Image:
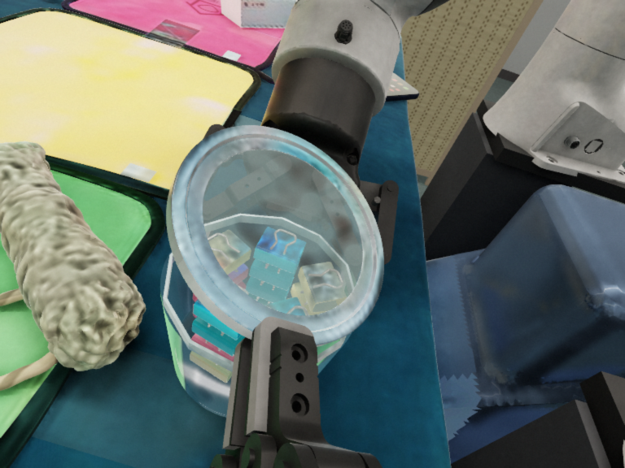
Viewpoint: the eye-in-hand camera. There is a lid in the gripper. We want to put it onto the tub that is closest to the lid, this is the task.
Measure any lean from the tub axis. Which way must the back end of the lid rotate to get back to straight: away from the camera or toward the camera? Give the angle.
Away from the camera, 11.1°
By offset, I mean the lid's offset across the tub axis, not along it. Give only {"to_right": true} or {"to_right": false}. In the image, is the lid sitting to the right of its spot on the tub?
{"to_right": true}
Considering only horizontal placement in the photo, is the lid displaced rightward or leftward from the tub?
It's displaced rightward.
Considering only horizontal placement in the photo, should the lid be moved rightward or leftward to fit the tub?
It should be moved leftward.
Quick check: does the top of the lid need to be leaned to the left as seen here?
Yes.
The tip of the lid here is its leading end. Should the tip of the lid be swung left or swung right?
It should be swung right.
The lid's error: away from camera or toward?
Away from the camera.
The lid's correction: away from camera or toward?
Toward the camera.
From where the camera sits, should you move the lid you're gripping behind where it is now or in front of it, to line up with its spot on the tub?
In front
